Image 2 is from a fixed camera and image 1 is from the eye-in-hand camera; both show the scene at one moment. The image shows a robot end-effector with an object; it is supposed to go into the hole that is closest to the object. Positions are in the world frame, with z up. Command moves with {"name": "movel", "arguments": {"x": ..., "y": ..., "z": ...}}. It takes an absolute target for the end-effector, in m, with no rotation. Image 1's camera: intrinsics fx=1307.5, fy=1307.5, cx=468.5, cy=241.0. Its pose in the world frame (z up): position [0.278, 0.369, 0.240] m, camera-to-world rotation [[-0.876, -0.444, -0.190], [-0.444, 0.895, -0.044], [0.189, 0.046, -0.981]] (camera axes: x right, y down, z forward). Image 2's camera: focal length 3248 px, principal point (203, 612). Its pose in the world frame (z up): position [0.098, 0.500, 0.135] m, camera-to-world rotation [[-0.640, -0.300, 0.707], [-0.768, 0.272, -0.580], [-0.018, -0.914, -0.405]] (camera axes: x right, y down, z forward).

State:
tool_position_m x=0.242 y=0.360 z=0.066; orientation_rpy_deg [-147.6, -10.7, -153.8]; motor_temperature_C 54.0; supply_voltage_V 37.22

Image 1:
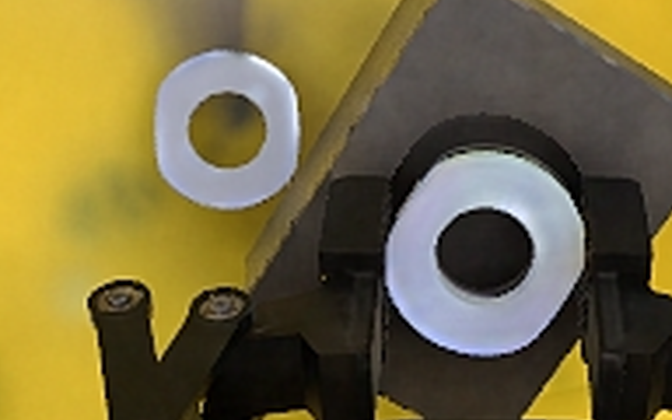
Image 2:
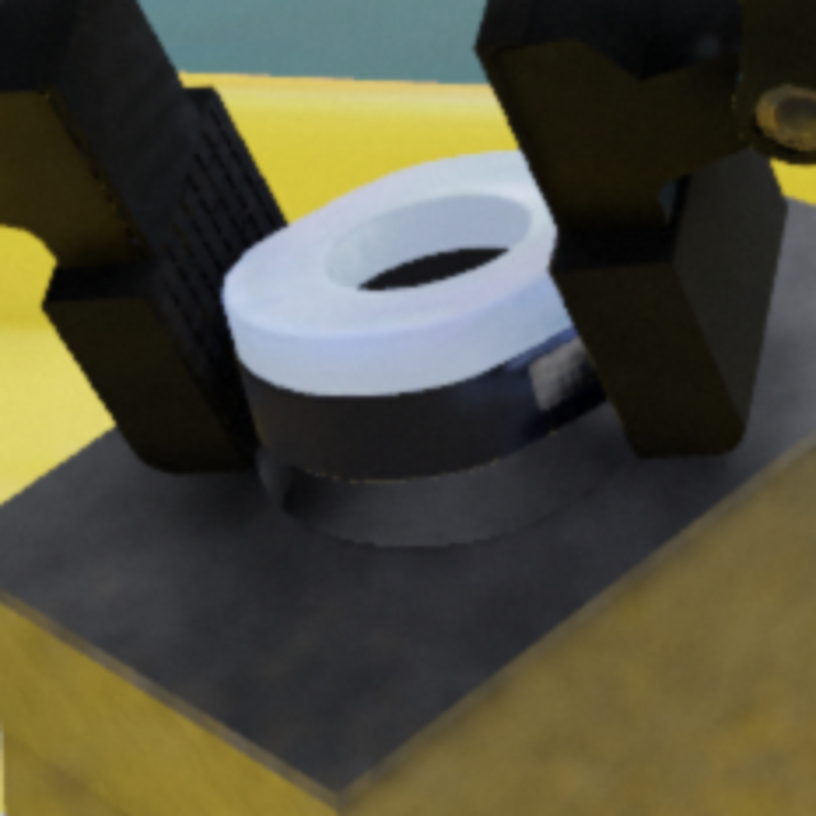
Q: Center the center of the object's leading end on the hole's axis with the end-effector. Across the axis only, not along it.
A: {"name": "movel", "arguments": {"x": 0.243, "y": 0.358, "z": 0.067}}
